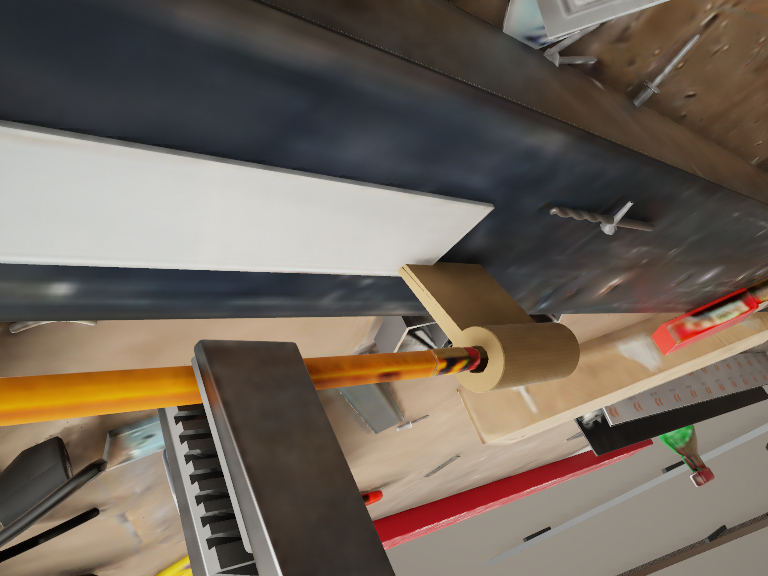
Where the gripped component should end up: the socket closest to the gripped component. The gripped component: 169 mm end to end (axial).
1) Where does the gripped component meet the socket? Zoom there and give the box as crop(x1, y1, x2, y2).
crop(410, 320, 520, 430)
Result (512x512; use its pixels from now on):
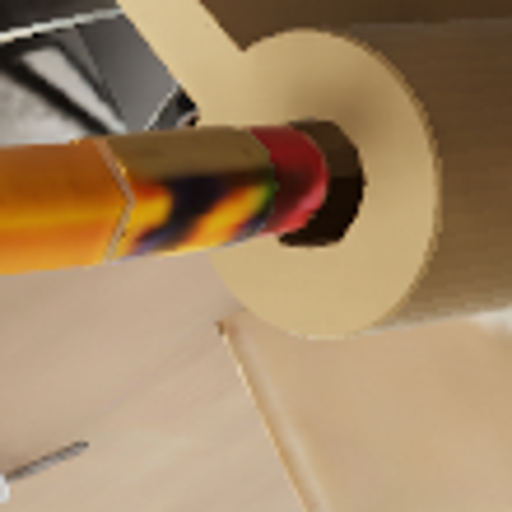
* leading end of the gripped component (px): [290, 178]
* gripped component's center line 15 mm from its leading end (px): [158, 191]
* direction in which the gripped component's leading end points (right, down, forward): [0.65, 0.03, 0.76]
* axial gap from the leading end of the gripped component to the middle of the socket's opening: 2.8 mm
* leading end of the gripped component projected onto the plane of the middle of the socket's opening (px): [316, 176]
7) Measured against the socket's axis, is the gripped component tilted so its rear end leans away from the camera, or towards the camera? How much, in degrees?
4 degrees towards
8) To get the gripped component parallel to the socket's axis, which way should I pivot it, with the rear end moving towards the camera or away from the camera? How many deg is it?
4 degrees away
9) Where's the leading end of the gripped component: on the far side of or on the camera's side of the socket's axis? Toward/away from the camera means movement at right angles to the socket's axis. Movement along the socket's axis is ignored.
camera's side
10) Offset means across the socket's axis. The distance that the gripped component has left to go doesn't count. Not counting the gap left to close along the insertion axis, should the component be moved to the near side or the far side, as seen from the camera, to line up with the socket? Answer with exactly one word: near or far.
far
